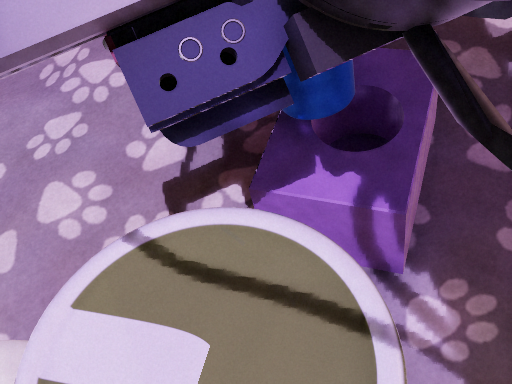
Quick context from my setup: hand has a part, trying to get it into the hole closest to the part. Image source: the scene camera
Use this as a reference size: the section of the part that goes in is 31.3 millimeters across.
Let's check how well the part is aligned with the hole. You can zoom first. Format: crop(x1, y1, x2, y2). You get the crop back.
crop(240, 0, 480, 240)
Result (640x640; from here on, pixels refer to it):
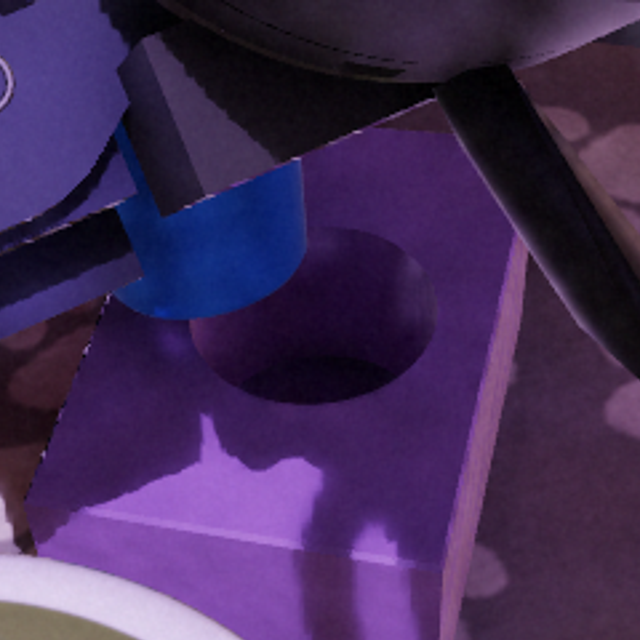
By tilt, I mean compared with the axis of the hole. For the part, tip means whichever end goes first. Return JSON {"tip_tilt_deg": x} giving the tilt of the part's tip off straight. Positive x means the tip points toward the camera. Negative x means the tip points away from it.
{"tip_tilt_deg": 15}
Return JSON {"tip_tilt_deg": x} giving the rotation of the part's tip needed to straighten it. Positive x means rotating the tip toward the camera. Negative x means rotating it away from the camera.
{"tip_tilt_deg": -15}
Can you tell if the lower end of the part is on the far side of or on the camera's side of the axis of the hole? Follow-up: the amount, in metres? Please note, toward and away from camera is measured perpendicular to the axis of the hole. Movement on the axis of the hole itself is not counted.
0.005 m to the far side
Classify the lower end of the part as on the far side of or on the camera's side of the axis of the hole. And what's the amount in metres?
0.005 m to the far side
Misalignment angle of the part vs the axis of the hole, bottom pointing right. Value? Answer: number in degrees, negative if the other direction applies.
5
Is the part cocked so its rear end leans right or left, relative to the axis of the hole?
left
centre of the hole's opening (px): (312, 311)
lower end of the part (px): (208, 268)
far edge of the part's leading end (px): (208, 220)
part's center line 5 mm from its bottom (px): (201, 236)
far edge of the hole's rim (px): (302, 226)
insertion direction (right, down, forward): [0.17, 0.59, 0.79]
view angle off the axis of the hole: 44°
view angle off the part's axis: 60°
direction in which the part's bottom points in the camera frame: [0.25, 0.76, 0.60]
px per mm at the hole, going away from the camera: 5.4
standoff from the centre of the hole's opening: 0.005 m
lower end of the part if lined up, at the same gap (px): (310, 283)
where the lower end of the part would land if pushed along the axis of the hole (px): (212, 295)
